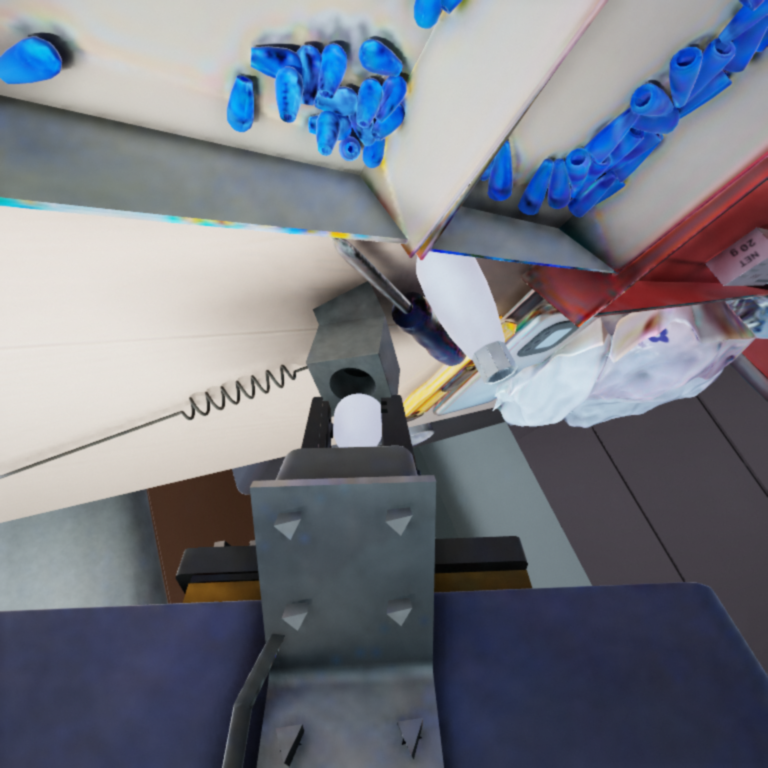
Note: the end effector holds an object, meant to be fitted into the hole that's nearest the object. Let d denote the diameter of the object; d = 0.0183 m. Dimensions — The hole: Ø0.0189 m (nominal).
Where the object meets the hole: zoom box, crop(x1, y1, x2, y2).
crop(310, 330, 460, 480)
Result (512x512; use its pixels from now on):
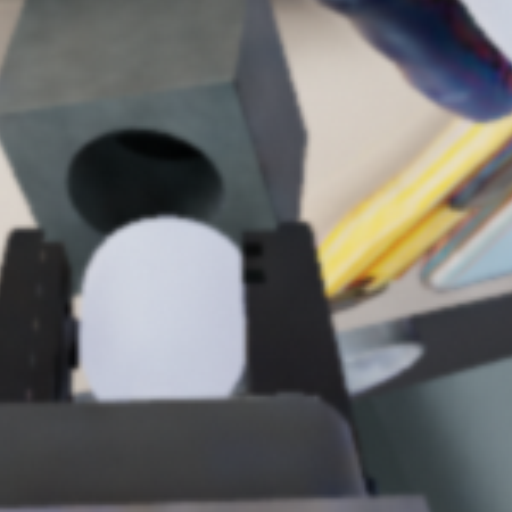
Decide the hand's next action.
Tilt the object's back end 3° to the left and 9° further from the camera, pivoting on its leading end. Shift the object 4.7 mm to the left and 3.3 mm further from the camera. Then guide it straight in.
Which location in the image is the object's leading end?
[169, 284]
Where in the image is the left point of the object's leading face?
[85, 270]
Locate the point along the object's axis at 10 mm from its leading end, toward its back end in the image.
[163, 343]
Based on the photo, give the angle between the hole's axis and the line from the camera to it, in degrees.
43
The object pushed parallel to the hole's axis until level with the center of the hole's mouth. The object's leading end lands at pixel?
[188, 178]
